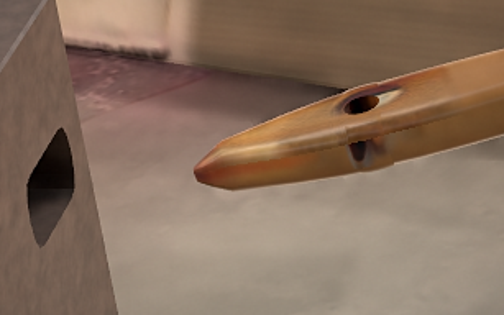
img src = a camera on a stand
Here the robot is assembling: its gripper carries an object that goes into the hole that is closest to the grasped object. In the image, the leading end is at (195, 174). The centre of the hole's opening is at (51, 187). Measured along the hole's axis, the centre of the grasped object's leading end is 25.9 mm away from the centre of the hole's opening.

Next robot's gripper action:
Swing the object's back end 14 degrees toward the bottom of the picture and 9 degrees toward the viewer, pivoting on its leading end. Shift the object 1.8 mm toward the bottom of the picture and 3.5 mm toward the viewer. Then push it straight in.
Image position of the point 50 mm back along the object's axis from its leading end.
(468, 101)
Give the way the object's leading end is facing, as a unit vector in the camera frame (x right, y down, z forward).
[-0.95, 0.26, 0.15]
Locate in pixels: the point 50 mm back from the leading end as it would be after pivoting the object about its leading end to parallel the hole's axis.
(471, 170)
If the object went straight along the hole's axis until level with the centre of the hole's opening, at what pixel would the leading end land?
(57, 176)
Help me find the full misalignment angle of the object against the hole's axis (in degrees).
17 degrees
